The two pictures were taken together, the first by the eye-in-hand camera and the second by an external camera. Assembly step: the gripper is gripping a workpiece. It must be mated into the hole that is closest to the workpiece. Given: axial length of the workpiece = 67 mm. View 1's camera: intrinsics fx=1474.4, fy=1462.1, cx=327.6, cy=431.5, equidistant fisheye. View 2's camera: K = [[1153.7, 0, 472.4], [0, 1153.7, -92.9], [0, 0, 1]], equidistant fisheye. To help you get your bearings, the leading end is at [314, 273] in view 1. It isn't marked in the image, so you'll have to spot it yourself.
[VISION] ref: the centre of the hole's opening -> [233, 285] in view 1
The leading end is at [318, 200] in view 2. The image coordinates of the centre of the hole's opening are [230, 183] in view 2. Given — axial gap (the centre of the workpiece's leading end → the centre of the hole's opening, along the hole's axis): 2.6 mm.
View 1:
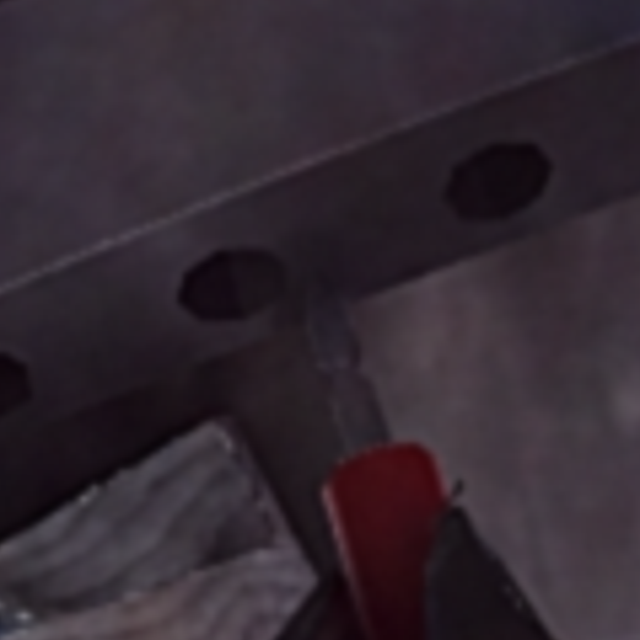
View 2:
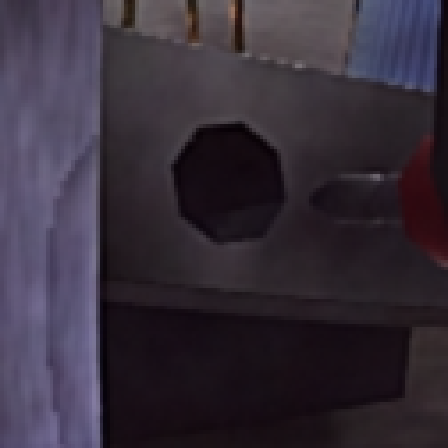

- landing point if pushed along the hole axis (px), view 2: [308, 201]

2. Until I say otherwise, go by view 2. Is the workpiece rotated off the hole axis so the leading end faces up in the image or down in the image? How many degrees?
up, 5.0 degrees

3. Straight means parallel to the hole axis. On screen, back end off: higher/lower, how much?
Lower, 5.0°

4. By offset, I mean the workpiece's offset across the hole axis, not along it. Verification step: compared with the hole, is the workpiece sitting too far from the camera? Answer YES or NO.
YES

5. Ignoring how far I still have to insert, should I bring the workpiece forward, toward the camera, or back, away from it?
I should bring it forward.
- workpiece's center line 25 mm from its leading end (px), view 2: [420, 198]
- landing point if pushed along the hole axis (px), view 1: [310, 260]

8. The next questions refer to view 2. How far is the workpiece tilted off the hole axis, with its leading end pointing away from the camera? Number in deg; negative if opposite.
2.8

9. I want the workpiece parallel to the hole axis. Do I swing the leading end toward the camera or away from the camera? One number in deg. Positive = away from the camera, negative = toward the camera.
-2.8
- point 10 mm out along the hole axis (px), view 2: [264, 174]
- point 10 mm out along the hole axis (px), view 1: [248, 339]
